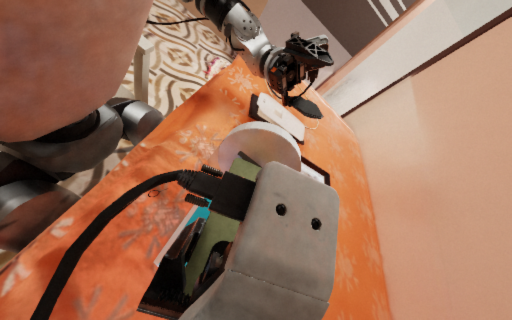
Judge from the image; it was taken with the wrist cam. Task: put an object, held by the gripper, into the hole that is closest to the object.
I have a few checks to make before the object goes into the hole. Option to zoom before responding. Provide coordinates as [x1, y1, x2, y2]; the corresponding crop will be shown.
[200, 120, 300, 220]
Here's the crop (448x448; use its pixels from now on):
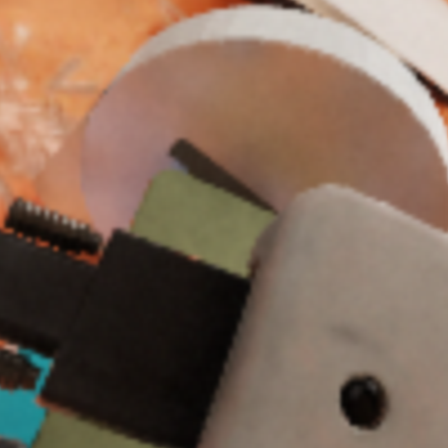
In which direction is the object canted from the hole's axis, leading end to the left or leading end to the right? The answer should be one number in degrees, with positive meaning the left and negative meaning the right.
-1
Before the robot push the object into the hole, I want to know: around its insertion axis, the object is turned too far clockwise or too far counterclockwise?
Too far counterclockwise
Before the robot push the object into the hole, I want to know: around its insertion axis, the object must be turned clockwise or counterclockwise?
Clockwise
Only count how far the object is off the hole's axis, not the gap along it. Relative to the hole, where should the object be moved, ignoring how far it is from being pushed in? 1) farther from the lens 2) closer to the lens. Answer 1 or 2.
1
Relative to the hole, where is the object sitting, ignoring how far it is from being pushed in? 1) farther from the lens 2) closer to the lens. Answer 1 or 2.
2
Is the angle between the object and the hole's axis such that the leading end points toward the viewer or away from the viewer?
toward
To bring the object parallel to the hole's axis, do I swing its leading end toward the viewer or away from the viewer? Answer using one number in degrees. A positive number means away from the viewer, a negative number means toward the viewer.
11
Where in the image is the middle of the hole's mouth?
(258, 210)
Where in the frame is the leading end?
(257, 212)
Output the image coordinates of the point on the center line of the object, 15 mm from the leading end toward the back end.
(246, 248)
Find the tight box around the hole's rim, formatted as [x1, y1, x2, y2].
[165, 135, 346, 277]
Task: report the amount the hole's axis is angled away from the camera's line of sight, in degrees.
41
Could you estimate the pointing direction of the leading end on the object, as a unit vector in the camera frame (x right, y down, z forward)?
[0.24, -0.73, 0.65]
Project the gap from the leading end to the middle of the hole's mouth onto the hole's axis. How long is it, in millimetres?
6 mm
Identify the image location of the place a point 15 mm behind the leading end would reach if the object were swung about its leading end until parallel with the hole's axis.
(249, 242)
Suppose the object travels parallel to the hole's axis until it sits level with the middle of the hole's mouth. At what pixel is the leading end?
(260, 201)
